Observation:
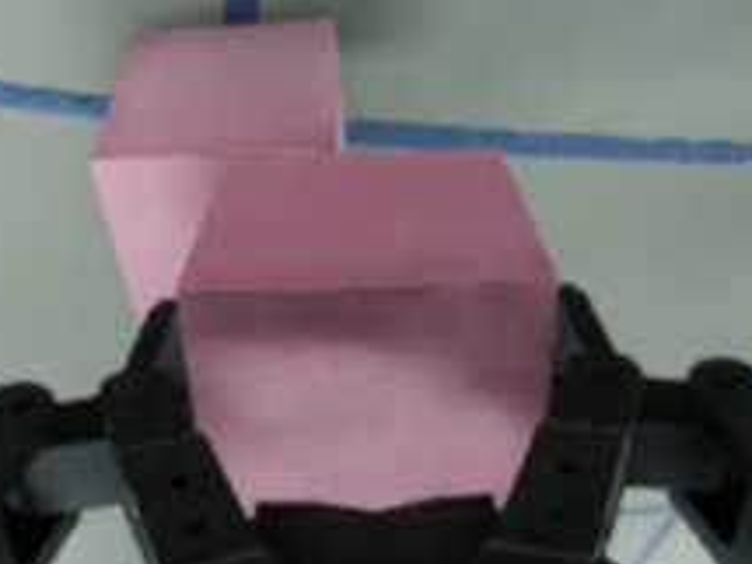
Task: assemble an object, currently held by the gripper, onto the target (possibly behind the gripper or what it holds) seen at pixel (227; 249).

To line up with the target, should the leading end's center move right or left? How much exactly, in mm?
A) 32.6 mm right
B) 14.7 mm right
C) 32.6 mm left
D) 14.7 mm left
C
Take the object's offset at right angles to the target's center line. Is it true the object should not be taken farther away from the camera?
No
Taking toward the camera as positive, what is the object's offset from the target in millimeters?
12.1 mm
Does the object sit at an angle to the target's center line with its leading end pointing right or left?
right
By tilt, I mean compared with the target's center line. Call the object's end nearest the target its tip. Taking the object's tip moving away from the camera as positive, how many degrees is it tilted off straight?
16°
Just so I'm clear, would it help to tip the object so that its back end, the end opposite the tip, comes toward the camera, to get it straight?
No
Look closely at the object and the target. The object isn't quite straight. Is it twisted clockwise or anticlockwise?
clockwise
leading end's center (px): [366, 270]
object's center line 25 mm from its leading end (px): [368, 329]
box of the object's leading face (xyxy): [224, 145, 499, 374]
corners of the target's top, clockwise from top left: [85, 158], [336, 146], [354, 322], [139, 329]
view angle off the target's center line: 44°
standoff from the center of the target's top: 17.2 mm
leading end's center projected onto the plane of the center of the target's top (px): [363, 219]
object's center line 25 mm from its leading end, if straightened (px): [370, 355]
